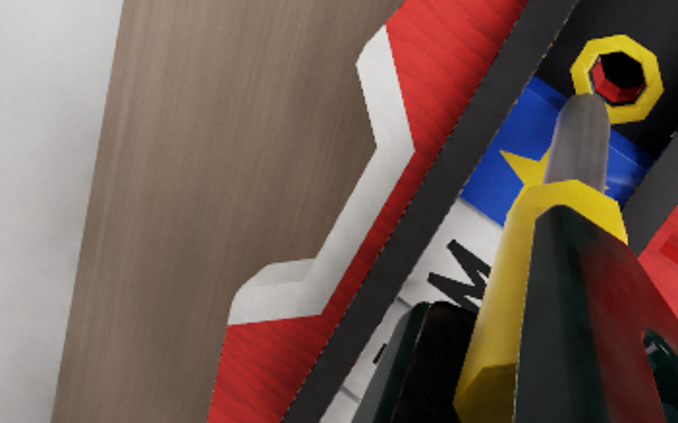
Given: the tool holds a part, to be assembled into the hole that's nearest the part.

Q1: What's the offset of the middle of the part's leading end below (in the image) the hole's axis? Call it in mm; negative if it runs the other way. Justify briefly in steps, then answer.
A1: Leading end at (585, 109), hole at (616, 80)
Gap along the axis ≈ 10.0 mm
Pushed straight in, it lands at (597, 90)
Its miss has a component of 12.2 px toward the bottom of the picture
Scale that way ≈ 4.71 px/mm
Offset = 12.2 / 4.71 = 2.6 mm
Final answer: +2.6

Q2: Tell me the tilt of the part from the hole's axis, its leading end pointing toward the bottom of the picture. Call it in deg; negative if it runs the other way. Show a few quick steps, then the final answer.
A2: Leading end at (585, 109)
20 mm back along its center line: (574, 180)
If it were straight, that would be at (554, 157)
The difference has a component of 22.2 px toward the bottom of the picture
At about 6.0 px/mm, that's 22.2 / 6.0 = 3.7 mm
Its rear end leans asin(3.7 / 20) = 11° that way, so its leading end points toward the top of the picture
Final answer: -11

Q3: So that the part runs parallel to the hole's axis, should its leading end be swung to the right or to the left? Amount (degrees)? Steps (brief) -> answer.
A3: Leading end at (585, 109)
20 mm back along its center line: (574, 180)
If it were straight, that would be at (554, 157)
The difference has a component of 19.3 px to the right
At about 6.2 px/mm, that's 19.3 / 6.2 = 3.1 mm
Its rear end leans asin(3.1 / 20) = 9° that way, so its leading end points to the left
Final answer: 9 degrees right
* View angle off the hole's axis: 22 degrees
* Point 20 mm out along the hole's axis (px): (593, 118)
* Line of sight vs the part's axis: 33 degrees
